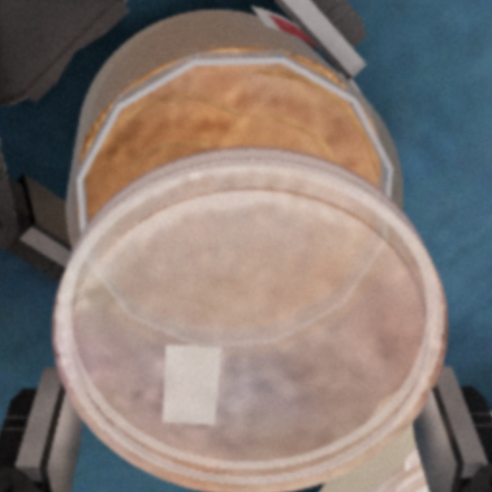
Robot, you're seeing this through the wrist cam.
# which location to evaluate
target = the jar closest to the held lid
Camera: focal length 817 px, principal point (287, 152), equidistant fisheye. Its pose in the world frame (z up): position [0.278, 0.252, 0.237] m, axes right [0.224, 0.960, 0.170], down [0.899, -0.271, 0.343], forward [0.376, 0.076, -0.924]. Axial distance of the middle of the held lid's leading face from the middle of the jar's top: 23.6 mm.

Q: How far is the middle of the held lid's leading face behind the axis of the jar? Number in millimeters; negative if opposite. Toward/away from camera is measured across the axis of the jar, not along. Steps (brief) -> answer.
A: Leading end at (249, 325), jar at (238, 213)
Gap along the axis ≈ 23.6 mm
Pushed straight on, it lands at (237, 275)
Its miss has a component of 60.5 px away from the viewer
Scale that way ≈ 3.59 px/mm
Offset = 60.5 / 3.59 = 16.9 mm
Answer: 16.9

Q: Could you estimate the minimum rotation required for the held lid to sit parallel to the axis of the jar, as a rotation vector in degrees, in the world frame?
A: [-6, 1, 0]

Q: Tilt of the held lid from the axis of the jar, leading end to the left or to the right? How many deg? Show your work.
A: Leading end at (249, 325)
10 mm back along its center line: (250, 349)
If it were straight, that would be at (255, 349)
The difference has a component of 4.8 px to the left
At about 4.63 px/mm, that's 4.8 / 4.63 = 1.0 mm
Its tail end leans asin(1.0 / 10) = 6° that way, so its leading end points to the right
Answer: right, 6°

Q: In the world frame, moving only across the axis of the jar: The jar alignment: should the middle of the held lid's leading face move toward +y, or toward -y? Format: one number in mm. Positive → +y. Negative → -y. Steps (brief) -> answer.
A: Move to the right ≈ 4.0 mm, along [0.03, 1.00, 0.00]
Move away from the viewer ≈ -16.9 mm, along [1.00, -0.03, 0.00]
y: 4.0 × 1.0 + -16.9 × -0.03 = 4.5 mm
Answer: 4.5

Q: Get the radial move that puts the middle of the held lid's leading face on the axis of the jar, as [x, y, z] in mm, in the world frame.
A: [-16.7, 4.5, 0.0]

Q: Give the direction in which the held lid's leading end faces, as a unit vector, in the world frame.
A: [0.02, 0.10, -0.99]

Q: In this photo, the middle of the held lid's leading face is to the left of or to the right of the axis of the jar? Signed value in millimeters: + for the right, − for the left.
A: -4.0

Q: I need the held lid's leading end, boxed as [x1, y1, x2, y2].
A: [60, 145, 436, 466]

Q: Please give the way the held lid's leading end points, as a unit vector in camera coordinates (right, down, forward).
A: [-0.06, -0.35, 0.93]

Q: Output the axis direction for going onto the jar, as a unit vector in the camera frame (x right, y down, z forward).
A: [-0.17, -0.34, 0.92]
